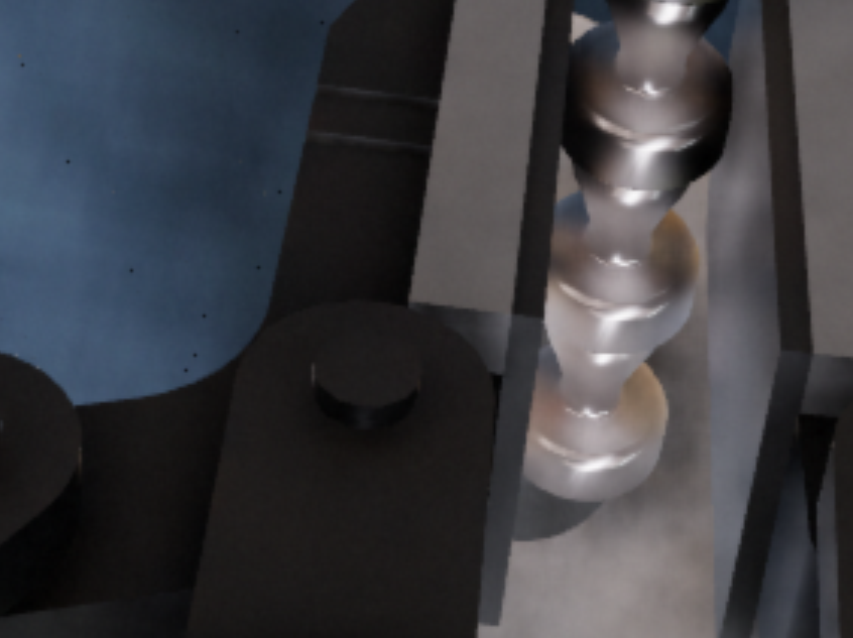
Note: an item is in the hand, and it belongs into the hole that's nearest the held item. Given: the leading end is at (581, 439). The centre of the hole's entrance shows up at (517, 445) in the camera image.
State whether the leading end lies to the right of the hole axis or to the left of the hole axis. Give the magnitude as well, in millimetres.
Right, 4.2 mm

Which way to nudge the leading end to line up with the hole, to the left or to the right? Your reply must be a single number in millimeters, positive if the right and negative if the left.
-4.2

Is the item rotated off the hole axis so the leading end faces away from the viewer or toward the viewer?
Toward

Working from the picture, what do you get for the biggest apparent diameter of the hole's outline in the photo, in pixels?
206 px

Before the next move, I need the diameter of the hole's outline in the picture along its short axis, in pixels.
184 px

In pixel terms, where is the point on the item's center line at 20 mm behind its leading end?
(616, 250)

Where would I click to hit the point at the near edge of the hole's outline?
(498, 538)

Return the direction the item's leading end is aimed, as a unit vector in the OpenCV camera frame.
[-0.09, 0.75, 0.65]

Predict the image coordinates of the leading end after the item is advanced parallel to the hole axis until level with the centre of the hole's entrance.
(578, 450)

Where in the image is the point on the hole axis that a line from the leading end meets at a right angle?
(519, 434)
